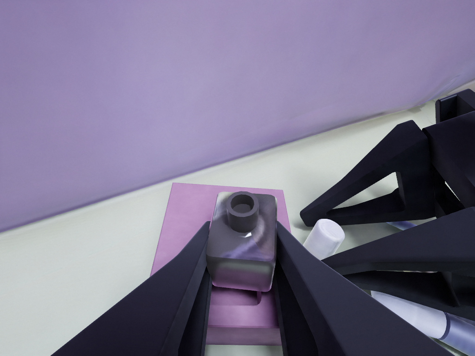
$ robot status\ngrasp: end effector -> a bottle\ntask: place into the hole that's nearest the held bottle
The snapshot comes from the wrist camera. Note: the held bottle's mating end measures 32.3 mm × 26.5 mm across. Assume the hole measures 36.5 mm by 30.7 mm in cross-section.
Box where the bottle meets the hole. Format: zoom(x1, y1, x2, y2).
zoom(130, 136, 350, 356)
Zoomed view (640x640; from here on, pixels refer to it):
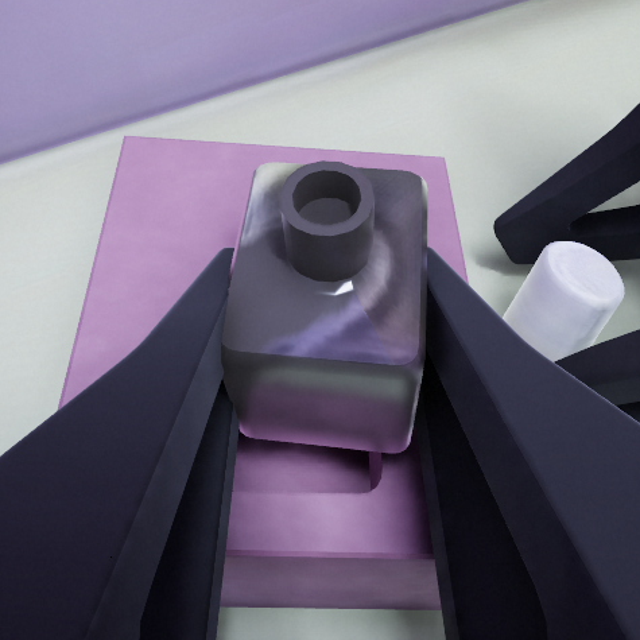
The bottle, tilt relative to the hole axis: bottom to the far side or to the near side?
Far side
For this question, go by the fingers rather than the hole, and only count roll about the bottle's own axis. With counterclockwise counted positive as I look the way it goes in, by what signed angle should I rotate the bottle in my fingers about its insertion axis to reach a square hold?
7°
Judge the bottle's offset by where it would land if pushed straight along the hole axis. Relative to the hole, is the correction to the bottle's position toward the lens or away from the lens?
Toward the lens
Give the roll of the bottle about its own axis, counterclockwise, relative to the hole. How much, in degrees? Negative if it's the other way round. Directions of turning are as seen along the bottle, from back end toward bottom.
-7
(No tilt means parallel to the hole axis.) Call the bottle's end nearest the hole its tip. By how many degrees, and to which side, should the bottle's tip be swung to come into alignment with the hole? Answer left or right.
6 degrees, left
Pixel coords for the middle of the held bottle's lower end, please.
(332, 349)
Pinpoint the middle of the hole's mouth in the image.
(283, 374)
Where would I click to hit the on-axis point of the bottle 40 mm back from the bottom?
(337, 203)
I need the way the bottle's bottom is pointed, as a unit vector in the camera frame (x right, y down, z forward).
[0.00, 0.68, 0.73]
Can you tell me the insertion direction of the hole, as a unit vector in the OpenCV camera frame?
[-0.11, 0.71, 0.69]
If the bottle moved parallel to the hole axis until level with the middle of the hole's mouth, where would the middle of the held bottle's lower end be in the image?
(330, 359)
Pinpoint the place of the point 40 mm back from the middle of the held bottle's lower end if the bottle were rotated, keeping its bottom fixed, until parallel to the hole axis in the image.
(372, 192)
